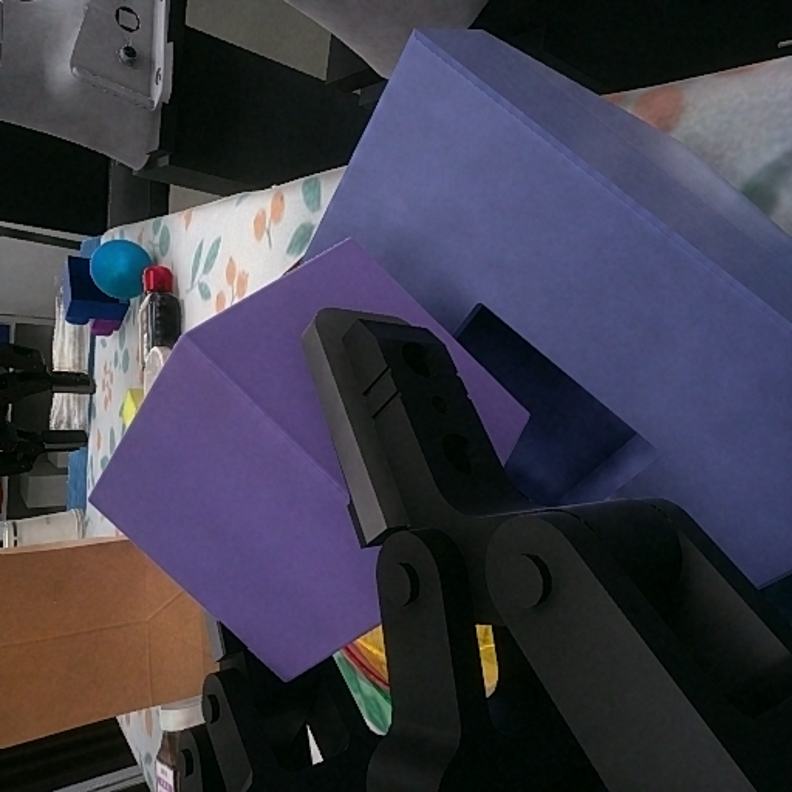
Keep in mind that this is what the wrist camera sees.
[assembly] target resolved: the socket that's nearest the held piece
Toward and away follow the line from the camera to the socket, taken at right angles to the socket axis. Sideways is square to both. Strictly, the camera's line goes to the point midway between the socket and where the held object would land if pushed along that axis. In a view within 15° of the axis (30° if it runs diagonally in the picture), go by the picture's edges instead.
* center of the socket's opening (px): (501, 446)
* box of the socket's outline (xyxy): [371, 301, 667, 565]
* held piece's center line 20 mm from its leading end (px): (330, 443)
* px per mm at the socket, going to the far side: 3.3
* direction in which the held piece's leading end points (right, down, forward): [0.43, -0.47, 0.78]
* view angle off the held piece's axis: 40.6°
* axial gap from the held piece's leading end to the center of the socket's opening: 17 mm
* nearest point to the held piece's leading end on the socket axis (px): (477, 486)
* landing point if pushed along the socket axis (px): (408, 365)
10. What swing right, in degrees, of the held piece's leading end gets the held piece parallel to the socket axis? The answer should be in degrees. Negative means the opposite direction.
1.1
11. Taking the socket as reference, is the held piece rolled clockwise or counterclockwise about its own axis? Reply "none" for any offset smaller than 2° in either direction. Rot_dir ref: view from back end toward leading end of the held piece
clockwise
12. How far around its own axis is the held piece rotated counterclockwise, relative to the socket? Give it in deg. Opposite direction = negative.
-6.3
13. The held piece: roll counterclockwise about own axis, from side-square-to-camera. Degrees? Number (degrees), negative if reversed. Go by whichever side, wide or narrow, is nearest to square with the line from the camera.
0.1
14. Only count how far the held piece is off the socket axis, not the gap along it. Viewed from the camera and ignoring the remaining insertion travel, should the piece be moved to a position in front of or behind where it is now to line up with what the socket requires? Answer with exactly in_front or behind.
behind
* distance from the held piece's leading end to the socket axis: 31 mm
